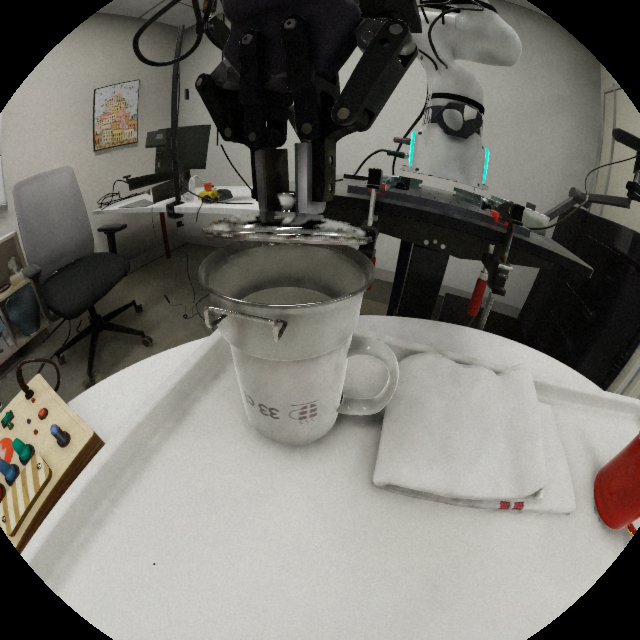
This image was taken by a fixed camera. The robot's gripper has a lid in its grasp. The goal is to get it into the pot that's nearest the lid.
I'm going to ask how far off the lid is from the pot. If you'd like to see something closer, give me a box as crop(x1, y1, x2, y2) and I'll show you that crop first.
crop(70, 60, 430, 420)
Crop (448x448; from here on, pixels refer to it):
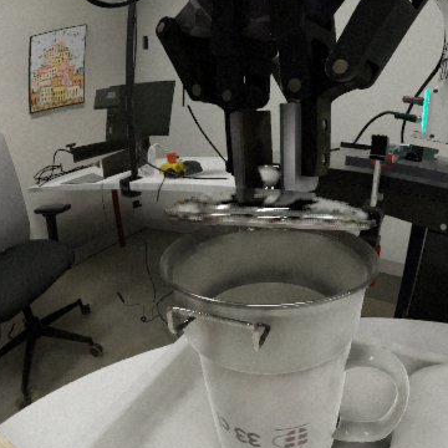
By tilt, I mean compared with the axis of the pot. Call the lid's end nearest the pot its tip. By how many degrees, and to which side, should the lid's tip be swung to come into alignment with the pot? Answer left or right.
3 degrees, right
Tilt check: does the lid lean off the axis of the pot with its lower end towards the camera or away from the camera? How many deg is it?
towards, 13°
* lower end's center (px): (268, 218)
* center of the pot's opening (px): (269, 248)
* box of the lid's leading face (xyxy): [165, 212, 370, 231]
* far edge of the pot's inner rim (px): (269, 218)
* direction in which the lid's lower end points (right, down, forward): [-0.09, 0.93, 0.37]
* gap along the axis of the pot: 14 mm
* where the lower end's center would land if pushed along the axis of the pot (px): (267, 248)
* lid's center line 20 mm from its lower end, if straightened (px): (269, 174)
